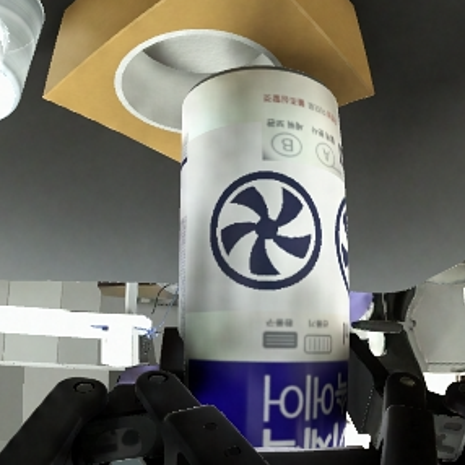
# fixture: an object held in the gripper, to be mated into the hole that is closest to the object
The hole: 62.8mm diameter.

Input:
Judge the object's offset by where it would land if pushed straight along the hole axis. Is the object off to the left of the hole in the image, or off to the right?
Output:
It's off to the right.
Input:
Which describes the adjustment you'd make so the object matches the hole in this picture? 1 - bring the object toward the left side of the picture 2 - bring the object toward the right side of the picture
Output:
1
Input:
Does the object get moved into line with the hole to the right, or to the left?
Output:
left
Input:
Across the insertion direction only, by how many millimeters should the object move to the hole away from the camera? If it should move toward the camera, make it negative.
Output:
-3 mm
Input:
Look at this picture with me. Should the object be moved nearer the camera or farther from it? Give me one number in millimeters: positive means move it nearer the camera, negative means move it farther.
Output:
+3 mm
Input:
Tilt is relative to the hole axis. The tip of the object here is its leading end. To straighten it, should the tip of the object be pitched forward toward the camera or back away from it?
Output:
The tip should be pitched back away from the camera.
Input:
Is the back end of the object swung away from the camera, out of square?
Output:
Yes
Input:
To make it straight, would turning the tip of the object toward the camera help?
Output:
No
